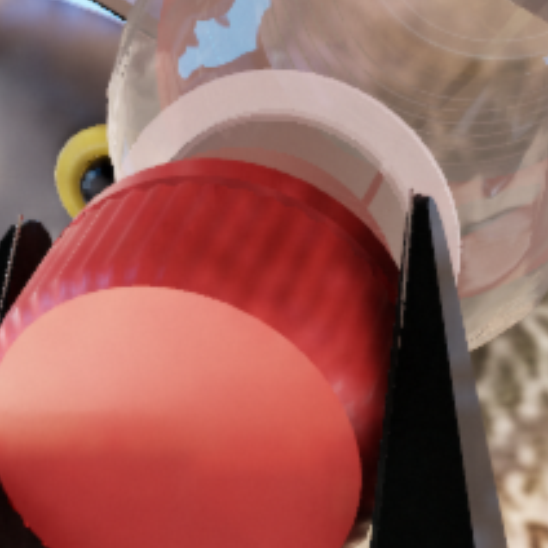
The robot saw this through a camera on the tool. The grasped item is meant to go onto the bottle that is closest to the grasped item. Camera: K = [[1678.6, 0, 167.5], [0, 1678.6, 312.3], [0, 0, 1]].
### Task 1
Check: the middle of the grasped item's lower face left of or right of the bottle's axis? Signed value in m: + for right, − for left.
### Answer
0.001
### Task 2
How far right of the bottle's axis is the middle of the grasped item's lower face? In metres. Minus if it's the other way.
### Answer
0.001
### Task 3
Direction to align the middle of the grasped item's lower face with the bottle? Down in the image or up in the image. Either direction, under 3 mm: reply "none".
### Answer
none
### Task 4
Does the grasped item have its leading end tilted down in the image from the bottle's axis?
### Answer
no
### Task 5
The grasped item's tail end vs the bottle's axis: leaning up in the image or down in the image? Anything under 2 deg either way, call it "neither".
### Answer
down
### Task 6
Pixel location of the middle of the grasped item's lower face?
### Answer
[228, 335]
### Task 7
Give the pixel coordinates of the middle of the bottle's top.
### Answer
[277, 249]
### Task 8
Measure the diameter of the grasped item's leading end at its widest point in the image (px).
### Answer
387 px
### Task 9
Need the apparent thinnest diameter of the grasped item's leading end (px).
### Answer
323 px
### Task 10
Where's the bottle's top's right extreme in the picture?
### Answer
[459, 267]
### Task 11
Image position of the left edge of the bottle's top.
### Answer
[106, 232]
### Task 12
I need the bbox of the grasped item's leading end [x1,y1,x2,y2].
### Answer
[45, 157, 420, 495]
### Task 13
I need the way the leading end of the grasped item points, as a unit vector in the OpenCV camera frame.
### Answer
[0.27, -0.48, 0.84]
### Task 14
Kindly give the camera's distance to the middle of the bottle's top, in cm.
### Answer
15.2 cm
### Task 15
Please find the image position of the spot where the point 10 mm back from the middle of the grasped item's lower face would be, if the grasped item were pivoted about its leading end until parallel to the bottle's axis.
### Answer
[194, 385]
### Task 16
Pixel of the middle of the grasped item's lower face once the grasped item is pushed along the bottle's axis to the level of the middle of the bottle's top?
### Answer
[286, 248]
